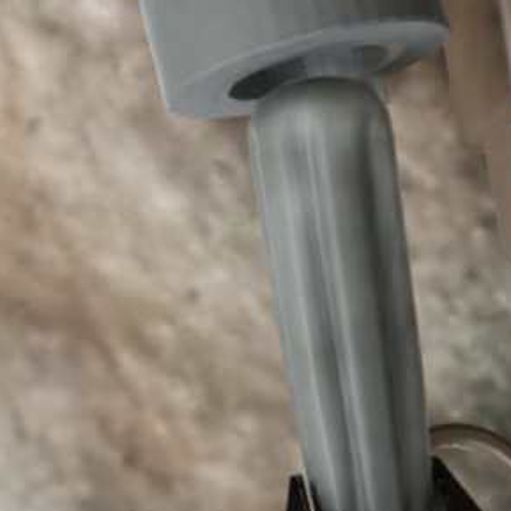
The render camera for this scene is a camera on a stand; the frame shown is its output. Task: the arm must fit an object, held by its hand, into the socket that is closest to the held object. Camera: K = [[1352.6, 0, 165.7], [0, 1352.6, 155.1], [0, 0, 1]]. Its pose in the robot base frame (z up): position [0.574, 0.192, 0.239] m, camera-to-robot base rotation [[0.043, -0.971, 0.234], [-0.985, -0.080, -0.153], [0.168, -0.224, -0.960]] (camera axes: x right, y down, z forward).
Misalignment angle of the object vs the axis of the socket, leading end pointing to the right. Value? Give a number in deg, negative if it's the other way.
6
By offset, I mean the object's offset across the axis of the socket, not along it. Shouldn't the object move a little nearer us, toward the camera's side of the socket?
No
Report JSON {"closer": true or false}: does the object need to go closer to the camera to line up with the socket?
{"closer": false}
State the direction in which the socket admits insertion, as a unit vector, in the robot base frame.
[0.96, 0.28, 0.00]
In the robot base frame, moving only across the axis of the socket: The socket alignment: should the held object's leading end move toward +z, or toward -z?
-z
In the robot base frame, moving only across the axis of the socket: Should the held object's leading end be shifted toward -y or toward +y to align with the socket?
-y
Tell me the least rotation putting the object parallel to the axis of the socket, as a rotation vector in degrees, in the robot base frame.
[0, 1, 6]
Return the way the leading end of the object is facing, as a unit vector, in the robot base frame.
[0.99, 0.17, 0.02]
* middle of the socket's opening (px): [308, 73]
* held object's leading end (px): [312, 83]
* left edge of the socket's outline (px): [227, 95]
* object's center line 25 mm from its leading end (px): [336, 248]
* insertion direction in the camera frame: [-0.23, -0.96, 0.18]
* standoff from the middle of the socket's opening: 3 mm
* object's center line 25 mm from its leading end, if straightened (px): [355, 245]
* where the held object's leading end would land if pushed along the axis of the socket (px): [307, 66]
